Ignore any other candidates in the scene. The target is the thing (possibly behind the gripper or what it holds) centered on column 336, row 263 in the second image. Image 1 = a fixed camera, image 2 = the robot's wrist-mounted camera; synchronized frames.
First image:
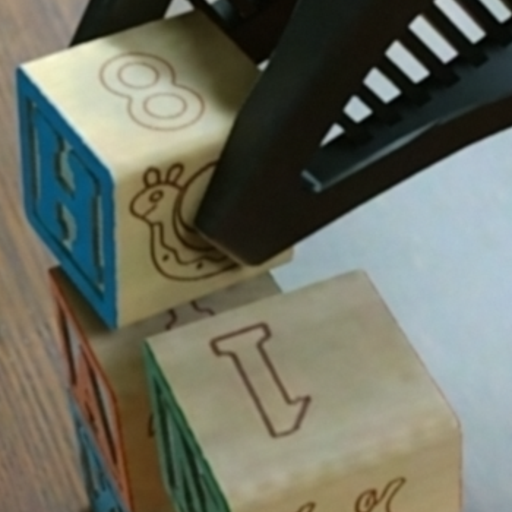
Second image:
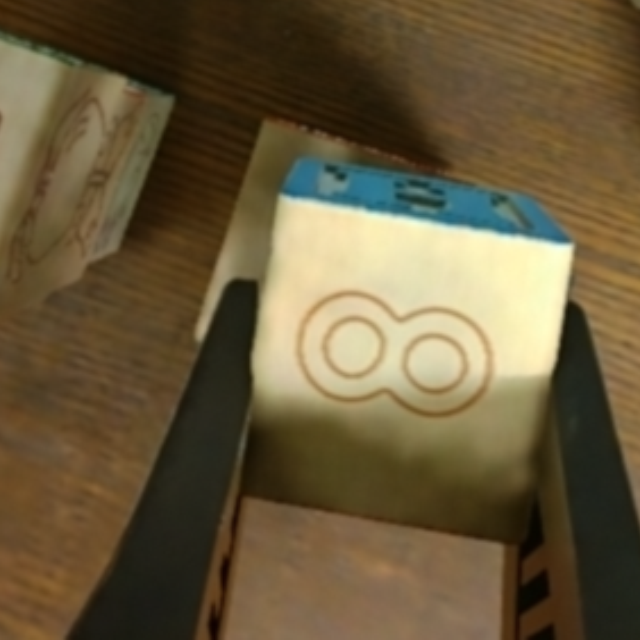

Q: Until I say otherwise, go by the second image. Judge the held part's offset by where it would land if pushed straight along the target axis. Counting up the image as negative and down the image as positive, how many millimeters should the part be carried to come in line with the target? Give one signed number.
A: -3.5 mm
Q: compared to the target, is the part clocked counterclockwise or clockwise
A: counterclockwise
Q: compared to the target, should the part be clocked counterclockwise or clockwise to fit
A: clockwise
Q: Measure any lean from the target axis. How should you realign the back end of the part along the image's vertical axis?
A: Tilt it up
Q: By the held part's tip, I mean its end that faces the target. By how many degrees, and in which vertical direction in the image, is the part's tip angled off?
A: 6° up
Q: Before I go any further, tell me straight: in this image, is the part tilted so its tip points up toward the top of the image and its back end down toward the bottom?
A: Yes
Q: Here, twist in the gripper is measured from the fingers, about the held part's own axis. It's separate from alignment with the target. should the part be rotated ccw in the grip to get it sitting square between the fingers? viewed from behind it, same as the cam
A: yes
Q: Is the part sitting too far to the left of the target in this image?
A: No
